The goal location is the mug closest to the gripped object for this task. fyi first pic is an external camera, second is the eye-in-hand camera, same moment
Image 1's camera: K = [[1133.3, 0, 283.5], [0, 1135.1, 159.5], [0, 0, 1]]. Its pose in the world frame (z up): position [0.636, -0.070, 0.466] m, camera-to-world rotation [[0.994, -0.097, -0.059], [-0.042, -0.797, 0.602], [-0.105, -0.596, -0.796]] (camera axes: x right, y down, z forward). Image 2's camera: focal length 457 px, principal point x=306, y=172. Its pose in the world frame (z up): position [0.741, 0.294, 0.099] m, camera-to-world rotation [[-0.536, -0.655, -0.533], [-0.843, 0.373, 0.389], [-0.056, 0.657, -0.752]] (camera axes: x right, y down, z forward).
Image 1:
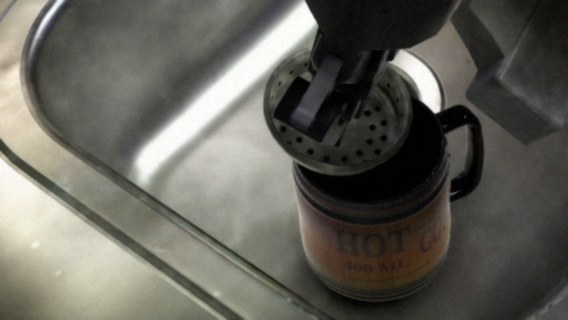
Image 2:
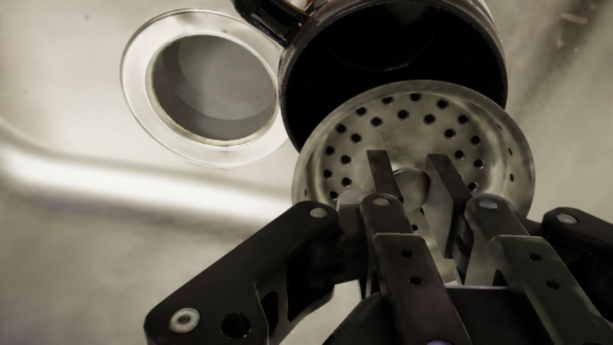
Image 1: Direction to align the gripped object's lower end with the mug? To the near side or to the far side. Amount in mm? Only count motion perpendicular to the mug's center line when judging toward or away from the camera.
5.9 mm to the near side
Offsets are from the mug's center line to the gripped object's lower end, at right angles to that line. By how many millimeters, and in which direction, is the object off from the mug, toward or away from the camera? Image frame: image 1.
5.9 mm away from the camera
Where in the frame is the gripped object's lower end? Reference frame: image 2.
x=401, y=167
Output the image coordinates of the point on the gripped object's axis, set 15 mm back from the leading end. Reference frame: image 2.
x=406, y=187
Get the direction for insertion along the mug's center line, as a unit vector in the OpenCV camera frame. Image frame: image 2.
[0.06, -0.66, 0.75]
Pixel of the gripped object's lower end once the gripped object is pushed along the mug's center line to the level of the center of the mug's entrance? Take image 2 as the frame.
x=398, y=151
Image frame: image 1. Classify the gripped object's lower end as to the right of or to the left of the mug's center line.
Left
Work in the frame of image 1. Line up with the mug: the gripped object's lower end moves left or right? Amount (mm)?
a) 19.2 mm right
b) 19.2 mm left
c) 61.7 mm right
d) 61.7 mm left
a
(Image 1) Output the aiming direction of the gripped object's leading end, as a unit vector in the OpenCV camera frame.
[-0.07, 0.51, 0.86]
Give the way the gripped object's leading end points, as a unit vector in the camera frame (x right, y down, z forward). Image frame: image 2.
[0.05, -0.49, 0.87]
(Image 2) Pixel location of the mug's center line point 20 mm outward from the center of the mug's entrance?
x=396, y=142
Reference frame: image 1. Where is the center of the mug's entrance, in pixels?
x=369, y=143
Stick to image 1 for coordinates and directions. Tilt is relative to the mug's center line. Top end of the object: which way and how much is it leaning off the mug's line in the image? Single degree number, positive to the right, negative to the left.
10.0°
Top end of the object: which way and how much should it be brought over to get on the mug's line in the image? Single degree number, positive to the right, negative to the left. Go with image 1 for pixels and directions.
-10.0°
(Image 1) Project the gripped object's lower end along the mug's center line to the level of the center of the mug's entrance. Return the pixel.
x=334, y=138
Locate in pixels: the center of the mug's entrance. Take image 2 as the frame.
x=391, y=110
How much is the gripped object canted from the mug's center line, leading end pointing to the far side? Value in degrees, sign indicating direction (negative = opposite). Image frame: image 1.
6.6
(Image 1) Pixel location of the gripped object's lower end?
x=333, y=127
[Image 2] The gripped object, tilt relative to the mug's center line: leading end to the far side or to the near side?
Far side
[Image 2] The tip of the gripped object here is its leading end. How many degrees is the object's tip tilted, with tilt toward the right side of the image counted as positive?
-3.1°
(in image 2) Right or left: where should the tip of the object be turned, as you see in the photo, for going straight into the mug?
right
